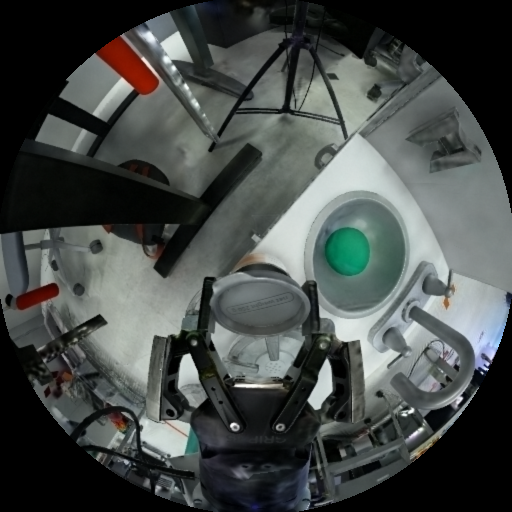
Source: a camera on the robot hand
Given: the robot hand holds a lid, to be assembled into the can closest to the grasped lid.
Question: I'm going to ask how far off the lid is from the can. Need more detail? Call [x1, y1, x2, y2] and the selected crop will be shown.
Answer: [190, 190, 380, 380]
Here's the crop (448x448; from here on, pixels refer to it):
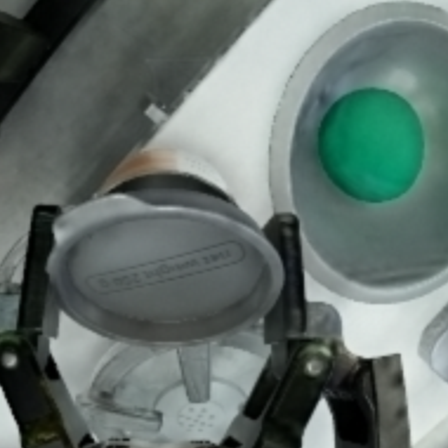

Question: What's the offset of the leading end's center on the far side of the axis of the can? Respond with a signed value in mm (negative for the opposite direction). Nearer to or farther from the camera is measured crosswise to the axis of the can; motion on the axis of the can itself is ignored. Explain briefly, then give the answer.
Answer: Leading end at (164, 266), can at (163, 258)
Gap along the axis ≈ 26.4 mm
Pushed straight in, it lands at (165, 236)
Its miss has a component of 22.1 px toward the camera
Scale that way ≈ 2.63 px/mm
Offset = 22.1 / 2.63 = 8.4 mm
Answer: -8.4

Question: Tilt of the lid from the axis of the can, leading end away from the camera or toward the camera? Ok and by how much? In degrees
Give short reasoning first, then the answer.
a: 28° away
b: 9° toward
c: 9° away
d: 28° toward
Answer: If it were straight, the lid would be seen about 24° from end-on
It's seen about 52° from end-on
Its rear end leans 52 - 24 = 28° away from the camera, so its leading end points toward the camera
Answer: d
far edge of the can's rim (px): (161, 332)
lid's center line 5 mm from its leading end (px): (164, 280)
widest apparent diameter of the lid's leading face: 208 px
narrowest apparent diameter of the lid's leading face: 131 px
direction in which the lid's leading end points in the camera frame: [0.03, -0.59, 0.80]
